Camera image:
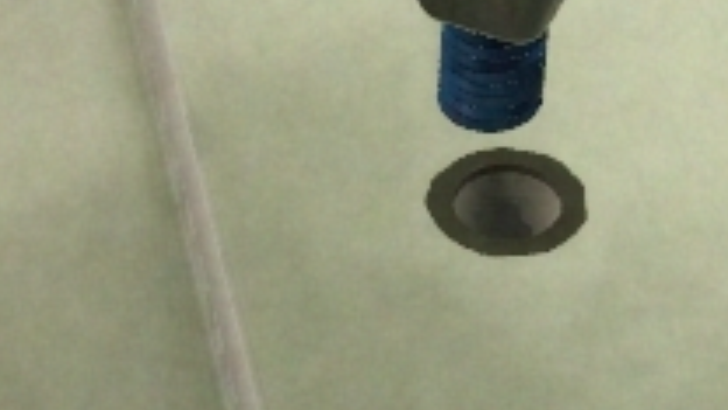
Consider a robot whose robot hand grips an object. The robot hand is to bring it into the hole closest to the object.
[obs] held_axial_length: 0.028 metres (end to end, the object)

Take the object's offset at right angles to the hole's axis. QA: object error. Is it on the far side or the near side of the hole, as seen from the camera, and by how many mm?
Near side, 6.9 mm
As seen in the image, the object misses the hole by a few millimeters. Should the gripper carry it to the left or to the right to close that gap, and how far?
To the right, 1.7 mm
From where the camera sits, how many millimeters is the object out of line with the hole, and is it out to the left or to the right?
1.7 mm, to the left
